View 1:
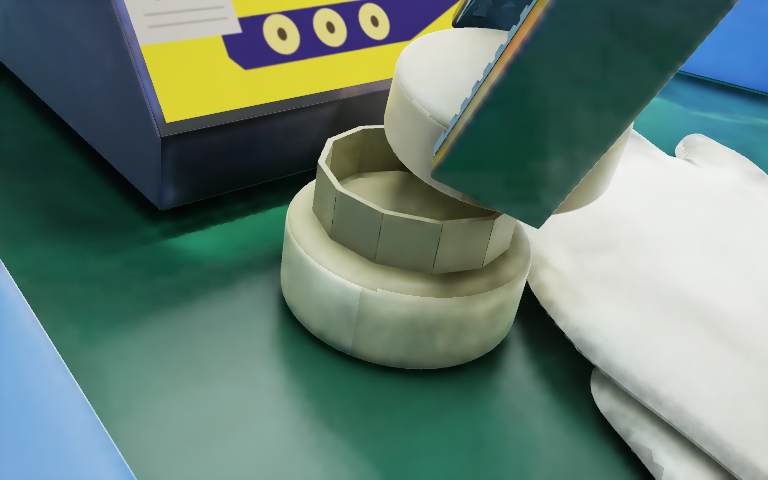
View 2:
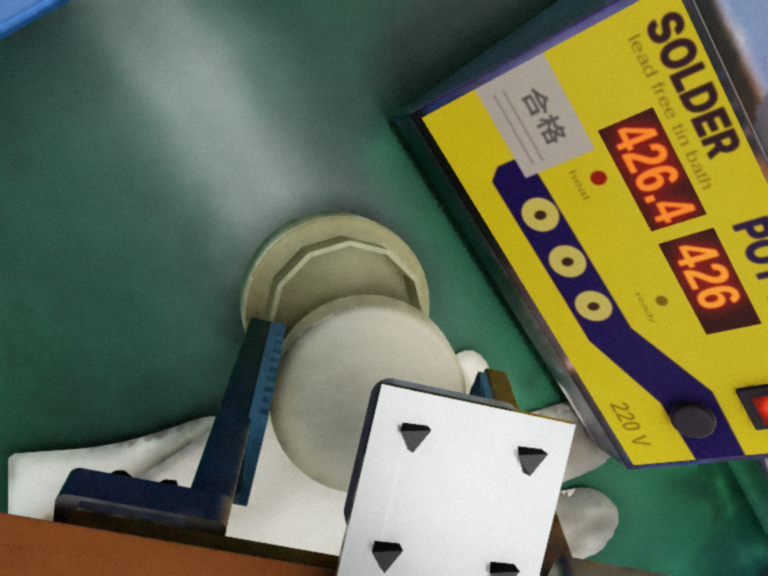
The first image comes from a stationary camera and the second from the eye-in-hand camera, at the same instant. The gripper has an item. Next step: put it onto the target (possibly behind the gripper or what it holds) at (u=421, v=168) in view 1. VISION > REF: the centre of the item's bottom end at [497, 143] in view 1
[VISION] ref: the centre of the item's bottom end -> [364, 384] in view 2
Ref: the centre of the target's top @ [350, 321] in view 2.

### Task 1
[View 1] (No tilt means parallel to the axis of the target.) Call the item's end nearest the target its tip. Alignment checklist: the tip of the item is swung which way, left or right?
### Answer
left

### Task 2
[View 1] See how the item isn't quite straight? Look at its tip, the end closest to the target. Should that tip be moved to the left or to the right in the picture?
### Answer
Right

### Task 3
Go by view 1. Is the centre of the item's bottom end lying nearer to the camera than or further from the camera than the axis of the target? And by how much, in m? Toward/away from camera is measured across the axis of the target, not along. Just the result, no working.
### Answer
0.008 m further

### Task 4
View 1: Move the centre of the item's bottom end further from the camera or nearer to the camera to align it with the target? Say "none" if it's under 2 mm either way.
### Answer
Nearer

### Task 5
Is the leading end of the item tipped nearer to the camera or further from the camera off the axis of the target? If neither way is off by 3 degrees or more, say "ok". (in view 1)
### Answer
Further

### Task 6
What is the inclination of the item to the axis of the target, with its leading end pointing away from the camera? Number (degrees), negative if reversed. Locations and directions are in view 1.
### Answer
8

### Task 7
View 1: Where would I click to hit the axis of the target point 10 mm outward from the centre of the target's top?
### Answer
[429, 127]

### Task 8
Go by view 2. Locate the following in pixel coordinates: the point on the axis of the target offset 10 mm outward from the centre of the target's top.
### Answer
[357, 330]

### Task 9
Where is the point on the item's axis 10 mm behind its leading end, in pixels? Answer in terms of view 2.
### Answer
[367, 396]

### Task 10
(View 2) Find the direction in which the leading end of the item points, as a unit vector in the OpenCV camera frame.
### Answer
[-0.10, -0.19, 0.98]

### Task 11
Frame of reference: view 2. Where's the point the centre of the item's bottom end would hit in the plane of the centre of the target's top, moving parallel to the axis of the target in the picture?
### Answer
[360, 378]

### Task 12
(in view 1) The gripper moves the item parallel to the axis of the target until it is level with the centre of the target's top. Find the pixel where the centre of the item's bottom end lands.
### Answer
[491, 167]
